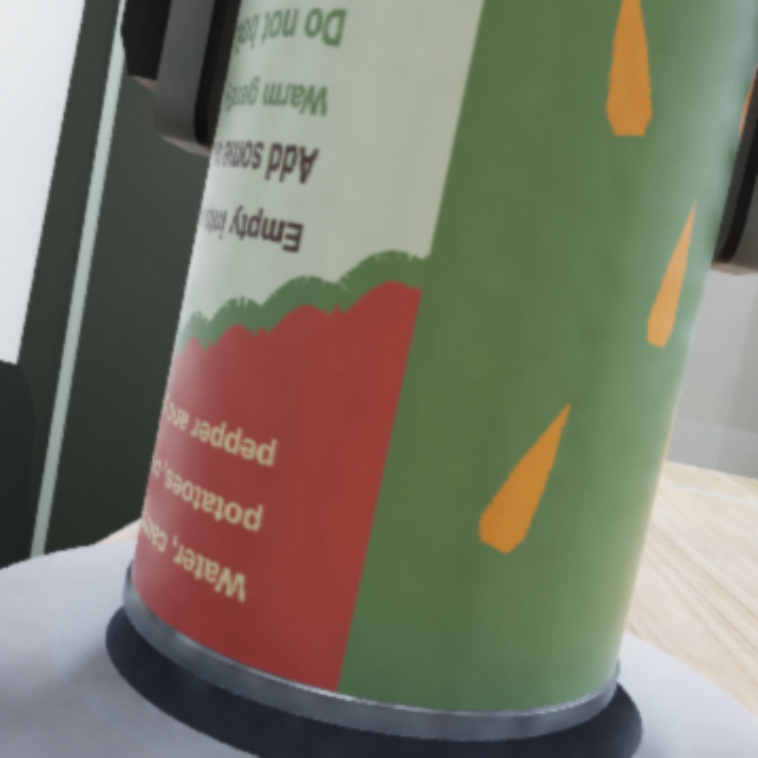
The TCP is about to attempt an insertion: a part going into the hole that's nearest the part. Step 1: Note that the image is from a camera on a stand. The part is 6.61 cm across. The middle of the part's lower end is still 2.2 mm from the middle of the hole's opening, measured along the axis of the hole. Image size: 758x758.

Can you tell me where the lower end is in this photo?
(376, 620)

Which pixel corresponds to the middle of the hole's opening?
(382, 657)

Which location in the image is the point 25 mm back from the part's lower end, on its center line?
(414, 442)

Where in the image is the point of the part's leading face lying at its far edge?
(391, 555)

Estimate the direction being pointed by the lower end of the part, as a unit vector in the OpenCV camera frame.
[-0.21, 0.97, 0.07]

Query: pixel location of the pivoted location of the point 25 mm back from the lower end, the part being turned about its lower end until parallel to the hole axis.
(413, 441)

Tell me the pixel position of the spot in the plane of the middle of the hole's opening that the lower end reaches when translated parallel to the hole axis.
(372, 635)

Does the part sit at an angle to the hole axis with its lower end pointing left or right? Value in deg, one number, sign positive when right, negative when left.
0

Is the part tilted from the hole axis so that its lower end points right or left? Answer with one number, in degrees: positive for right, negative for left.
0

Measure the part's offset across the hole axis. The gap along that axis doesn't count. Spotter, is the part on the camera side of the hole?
No

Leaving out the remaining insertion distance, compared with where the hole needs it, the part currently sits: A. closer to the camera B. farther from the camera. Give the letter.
B

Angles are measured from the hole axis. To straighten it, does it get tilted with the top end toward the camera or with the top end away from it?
Top away

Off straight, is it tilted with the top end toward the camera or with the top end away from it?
Top toward

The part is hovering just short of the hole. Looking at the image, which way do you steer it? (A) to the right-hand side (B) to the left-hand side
A

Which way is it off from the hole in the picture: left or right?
Left

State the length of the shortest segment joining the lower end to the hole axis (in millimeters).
8

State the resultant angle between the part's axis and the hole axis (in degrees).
2
